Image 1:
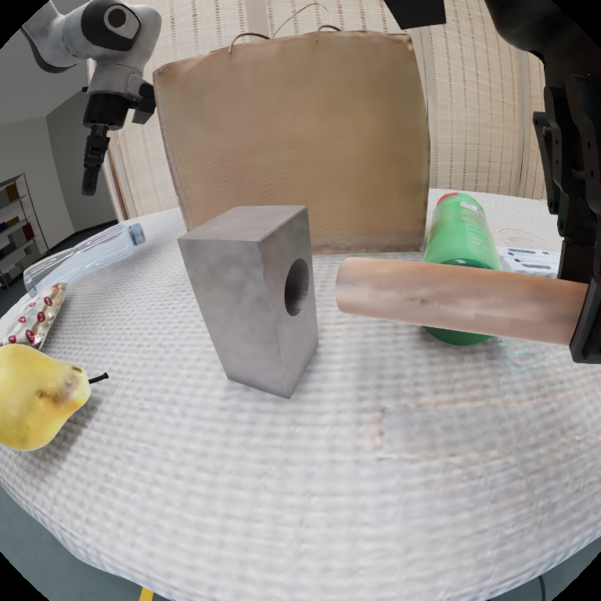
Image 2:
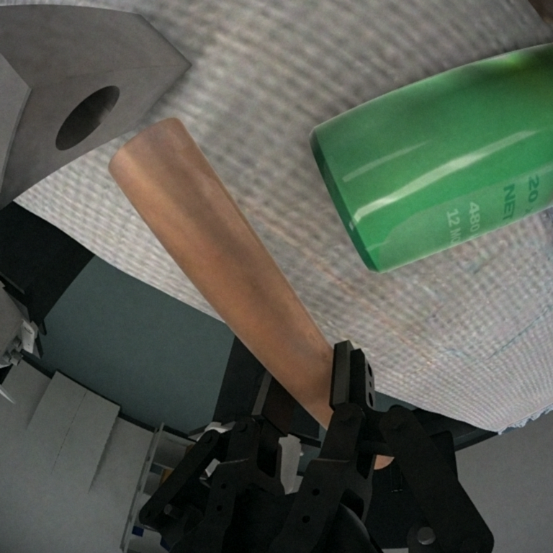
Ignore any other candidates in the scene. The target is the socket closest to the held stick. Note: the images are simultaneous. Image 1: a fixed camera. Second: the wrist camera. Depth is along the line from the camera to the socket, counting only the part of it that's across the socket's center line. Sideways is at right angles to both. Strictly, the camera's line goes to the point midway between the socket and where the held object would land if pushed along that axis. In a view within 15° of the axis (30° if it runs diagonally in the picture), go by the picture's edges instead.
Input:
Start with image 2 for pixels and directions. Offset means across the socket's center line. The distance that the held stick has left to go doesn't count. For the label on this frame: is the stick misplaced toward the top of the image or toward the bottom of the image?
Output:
Top
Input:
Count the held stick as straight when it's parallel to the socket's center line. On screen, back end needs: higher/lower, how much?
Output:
Higher, 9°
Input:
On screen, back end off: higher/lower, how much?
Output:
Lower, 9°
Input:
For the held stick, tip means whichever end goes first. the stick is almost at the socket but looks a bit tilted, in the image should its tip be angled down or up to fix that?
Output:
its tip should be angled down.
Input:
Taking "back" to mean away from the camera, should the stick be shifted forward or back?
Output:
back
